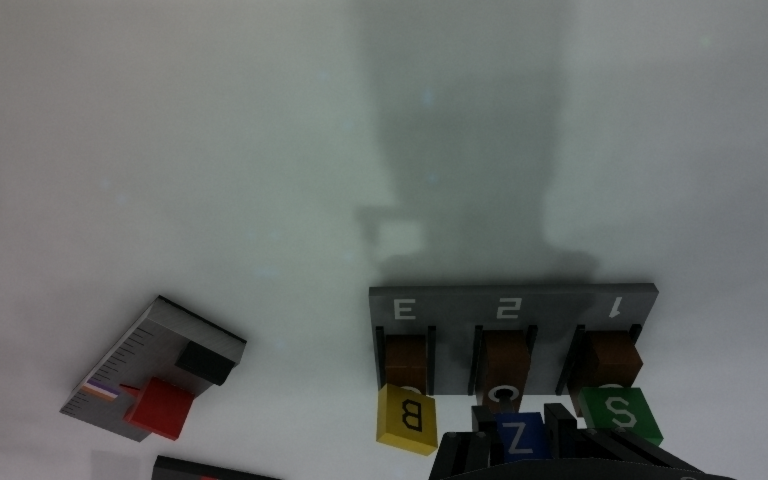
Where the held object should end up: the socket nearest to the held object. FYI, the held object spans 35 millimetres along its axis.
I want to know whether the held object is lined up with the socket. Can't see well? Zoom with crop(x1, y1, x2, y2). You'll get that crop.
crop(470, 370, 570, 470)
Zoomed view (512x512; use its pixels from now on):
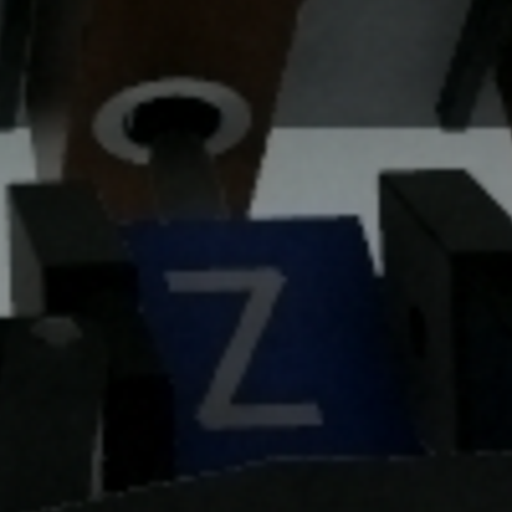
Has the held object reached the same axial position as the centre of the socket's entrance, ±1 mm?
yes
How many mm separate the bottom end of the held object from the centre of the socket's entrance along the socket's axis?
0.6 mm
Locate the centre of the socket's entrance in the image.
(172, 122)
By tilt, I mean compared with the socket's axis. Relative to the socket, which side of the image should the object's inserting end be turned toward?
Right
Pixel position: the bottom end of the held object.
(174, 141)
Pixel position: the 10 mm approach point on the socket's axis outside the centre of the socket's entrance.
(192, 225)
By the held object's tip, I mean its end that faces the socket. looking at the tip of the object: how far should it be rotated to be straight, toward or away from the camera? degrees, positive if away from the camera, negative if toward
-4°
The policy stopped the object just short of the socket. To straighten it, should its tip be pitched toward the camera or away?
Its tip should be pitched toward the camera.
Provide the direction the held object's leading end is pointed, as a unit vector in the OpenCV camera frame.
[0.00, -0.56, 0.83]
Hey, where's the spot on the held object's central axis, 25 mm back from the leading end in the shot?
(241, 400)
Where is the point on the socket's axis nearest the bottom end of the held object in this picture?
(173, 128)
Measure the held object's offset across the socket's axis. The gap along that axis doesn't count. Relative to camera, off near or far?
Far
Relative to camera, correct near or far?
Near
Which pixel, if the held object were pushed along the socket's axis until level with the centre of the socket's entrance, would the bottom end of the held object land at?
(173, 135)
